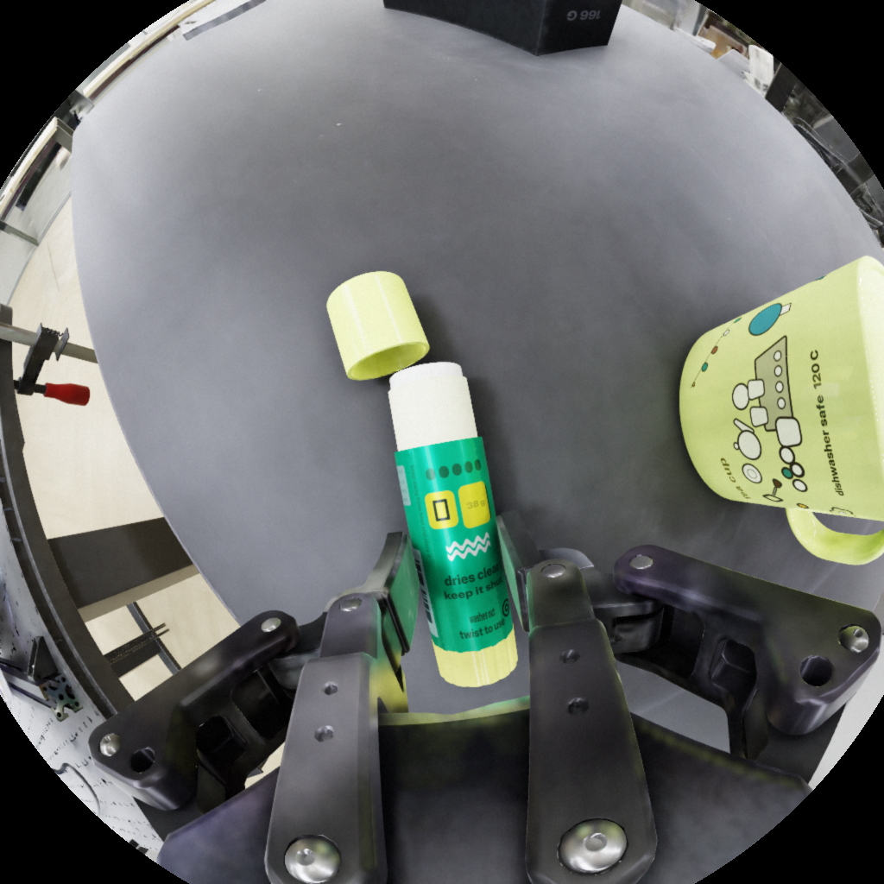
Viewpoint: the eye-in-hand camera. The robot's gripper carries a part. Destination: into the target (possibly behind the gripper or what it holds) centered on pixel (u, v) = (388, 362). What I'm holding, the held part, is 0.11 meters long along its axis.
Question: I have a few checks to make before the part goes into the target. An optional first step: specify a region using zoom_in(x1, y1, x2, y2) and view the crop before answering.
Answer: zoom_in(220, 300, 680, 760)
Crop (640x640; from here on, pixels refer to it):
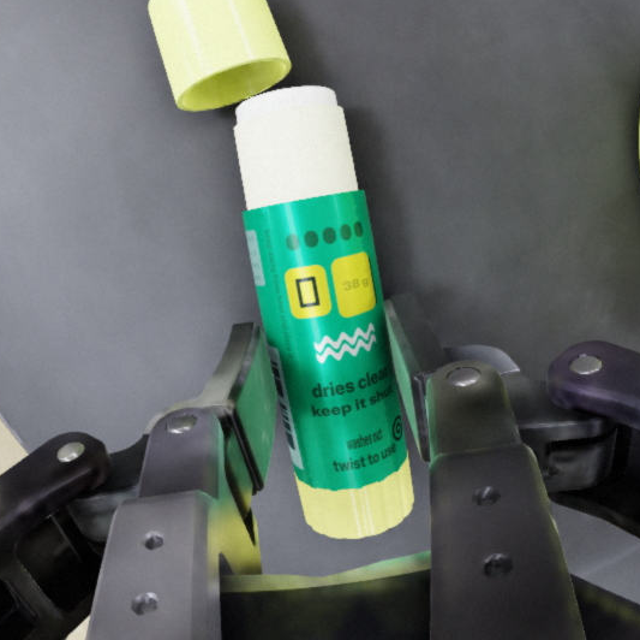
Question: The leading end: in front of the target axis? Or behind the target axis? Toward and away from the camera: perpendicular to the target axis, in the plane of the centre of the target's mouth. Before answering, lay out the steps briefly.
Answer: Leading end at [285, 100], target at [234, 86]
Gap along the axis ≈ 8.6 mm
Pushed straight in, it lands at [273, 69]
Its miss has a component of 2.2 px toward the viewer
Scale that way ≈ 1.19 px/mm
Offset = 2.2 / 1.19 = 1.8 mm
Answer: In front
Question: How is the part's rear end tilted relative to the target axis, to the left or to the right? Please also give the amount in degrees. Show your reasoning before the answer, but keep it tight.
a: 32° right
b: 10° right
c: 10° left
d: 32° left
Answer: Leading end at [285, 100]
50 mm back along its center line: [321, 302]
If it were straight, that would be at [356, 293]
The difference has a component of 35.9 px to the left
At about 4.13 px/mm, that's 35.9 / 4.13 = 8.7 mm
Its rear end leans asin(8.7 / 50) = 10° that way, so its leading end points to the right
Answer: c
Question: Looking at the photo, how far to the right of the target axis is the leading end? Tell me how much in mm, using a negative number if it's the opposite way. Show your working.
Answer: Leading end at [285, 100], target at [234, 86]
Gap along the axis ≈ 8.6 mm
Pushed straight in, it lands at [273, 69]
Its miss has a component of 42.2 px to the right
Scale that way ≈ 3.99 px/mm
Offset = 42.2 / 3.99 = 10.6 mm
Answer: 10.6
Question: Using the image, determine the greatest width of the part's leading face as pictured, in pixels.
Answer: 101 px
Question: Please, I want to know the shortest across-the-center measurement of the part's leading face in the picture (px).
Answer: 24 px
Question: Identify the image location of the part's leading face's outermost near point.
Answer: [282, 87]
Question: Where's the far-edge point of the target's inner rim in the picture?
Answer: [241, 99]
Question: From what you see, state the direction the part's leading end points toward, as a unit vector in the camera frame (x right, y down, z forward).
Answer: [-0.18, -0.98, 0.04]
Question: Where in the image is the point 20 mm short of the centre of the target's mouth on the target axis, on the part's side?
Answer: [260, 159]
